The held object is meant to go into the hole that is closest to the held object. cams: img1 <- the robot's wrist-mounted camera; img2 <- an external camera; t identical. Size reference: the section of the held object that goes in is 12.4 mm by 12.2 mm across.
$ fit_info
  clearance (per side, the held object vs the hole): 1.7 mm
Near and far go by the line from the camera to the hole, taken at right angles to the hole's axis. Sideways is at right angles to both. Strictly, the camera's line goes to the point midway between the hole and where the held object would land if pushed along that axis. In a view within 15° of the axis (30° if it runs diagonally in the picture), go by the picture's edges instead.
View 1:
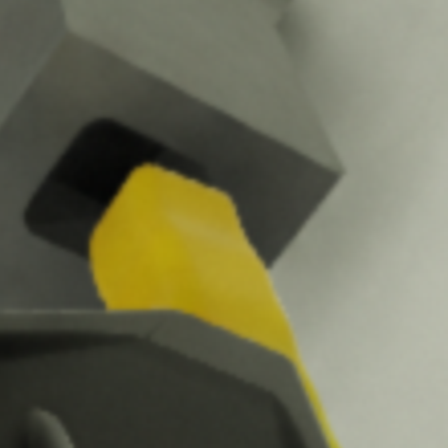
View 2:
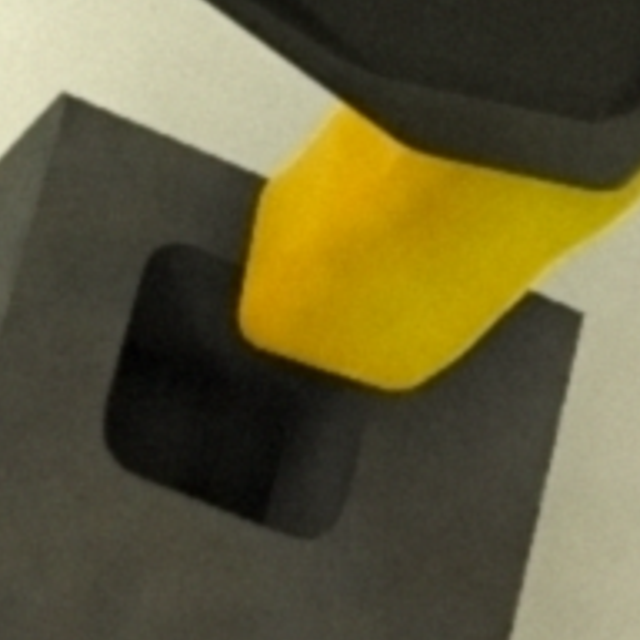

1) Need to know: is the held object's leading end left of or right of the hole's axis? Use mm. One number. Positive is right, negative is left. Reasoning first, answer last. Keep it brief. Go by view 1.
Leading end at [157, 211], hole at [116, 199]
Gap along the axis ≈ 7.2 mm
Pushed straight in, it lands at [145, 174]
Its miss has a component of 34.8 px right
Scale that way ≈ 9.71 px/mm
Offset = 34.8 / 9.71 = 3.6 mm
Answer: +3.6

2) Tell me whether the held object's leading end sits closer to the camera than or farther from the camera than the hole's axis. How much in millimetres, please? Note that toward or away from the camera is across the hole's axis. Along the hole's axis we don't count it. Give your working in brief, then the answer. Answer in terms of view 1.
View 1: leading end at [157, 211], hole at [116, 199]
View 2: leading end at [322, 296], hole at [243, 391]
Let g be the gap along the axis, d the offset away from view 1's camera, and s the offset to the right in view 1
s ≈ 3.6 mm
In view 1 it looks 2.3 mm out along the axis: 0.55 g + 0.84 d - 0.01 s = 2.3
In view 2 it looks -1.2 mm across the axis (down is positive): 0.98 d + 0.19 s = -1.2
Solving: g = 7.2 mm, d = -1.9 mm
Answer: closer, 1.9 mm

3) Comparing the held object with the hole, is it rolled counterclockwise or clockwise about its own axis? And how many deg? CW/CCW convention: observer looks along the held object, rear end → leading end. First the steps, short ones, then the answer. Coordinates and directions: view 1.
Across its leading end, its midline runs from [132, 252] to [183, 170]
Matched to the hole, that would run from [128, 250] to [187, 172]
So it's rolled about 5° counterclockwise
Answer: counterclockwise, 5°

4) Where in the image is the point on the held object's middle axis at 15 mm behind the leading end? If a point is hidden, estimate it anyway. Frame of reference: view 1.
[187, 297]

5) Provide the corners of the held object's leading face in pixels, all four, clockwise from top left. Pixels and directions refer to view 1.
[135, 151], [230, 188], [178, 269], [84, 234]

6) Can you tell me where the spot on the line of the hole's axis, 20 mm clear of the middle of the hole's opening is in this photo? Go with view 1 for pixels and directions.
[148, 310]

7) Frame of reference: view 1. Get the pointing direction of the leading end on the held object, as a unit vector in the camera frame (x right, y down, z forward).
[-0.21, -0.41, 0.89]

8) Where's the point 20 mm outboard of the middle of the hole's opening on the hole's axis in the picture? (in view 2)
[385, 269]

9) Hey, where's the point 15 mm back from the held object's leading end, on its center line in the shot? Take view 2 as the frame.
[437, 201]

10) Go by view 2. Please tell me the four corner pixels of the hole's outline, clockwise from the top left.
[153, 227], [391, 327], [334, 557], [90, 456]

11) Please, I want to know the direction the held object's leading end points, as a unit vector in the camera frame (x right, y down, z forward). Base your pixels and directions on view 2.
[-0.32, 0.37, 0.87]

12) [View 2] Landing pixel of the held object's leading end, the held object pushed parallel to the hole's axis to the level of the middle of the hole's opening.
[272, 339]
